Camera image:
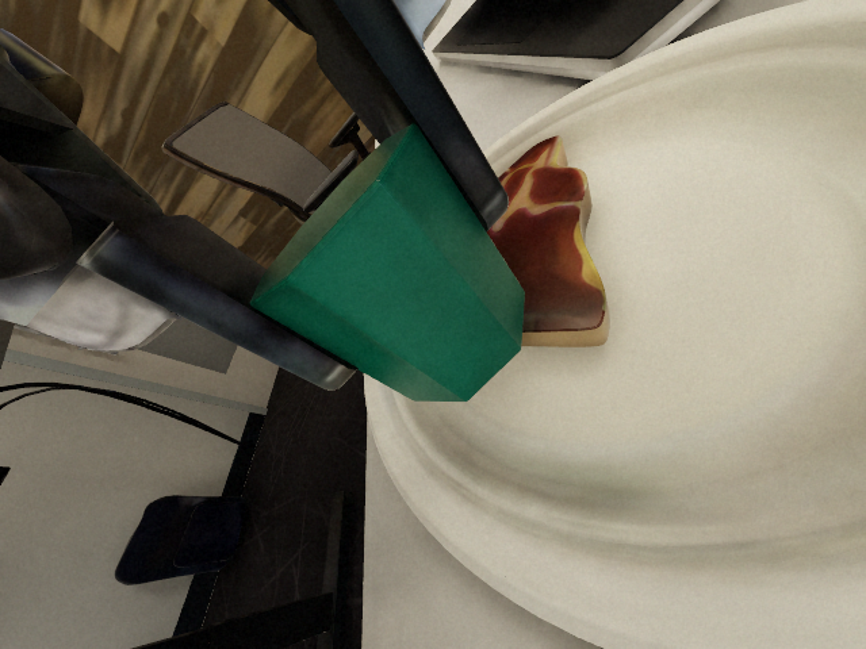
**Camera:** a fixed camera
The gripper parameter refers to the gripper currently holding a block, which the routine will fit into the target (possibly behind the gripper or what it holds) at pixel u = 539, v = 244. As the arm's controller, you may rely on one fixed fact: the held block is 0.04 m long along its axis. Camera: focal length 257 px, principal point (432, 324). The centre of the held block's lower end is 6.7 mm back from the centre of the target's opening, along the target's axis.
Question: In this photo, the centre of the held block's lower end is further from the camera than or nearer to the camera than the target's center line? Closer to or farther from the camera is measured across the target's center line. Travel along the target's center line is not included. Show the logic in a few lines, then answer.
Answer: Leading end at (454, 332), target at (539, 244)
Gap along the axis ≈ 6.7 mm
Pushed straight in, it lands at (467, 343)
Its miss has a component of 35.4 px nearer to the camera
Scale that way ≈ 2.63 px/mm
Offset = 35.4 / 2.63 = 13.5 mm
Answer: nearer

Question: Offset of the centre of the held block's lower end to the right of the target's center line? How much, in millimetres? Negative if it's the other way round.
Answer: -31.8

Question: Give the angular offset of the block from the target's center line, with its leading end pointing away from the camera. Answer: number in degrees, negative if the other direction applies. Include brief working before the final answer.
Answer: Leading end at (454, 332)
30 mm back along its center line: (369, 253)
If it were straight, that would be at (367, 264)
The difference has a component of 8.7 px further from the camera
At about 2.6 px/mm, that's 8.7 / 2.6 = 3.3 mm
Its top leans asin(3.3 / 30) = 6° that way, so its leading end points nearer to the camera
Answer: -6

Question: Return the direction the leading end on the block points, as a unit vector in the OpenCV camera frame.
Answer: [0.60, 0.54, 0.59]

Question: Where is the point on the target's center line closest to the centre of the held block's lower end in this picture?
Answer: (531, 228)
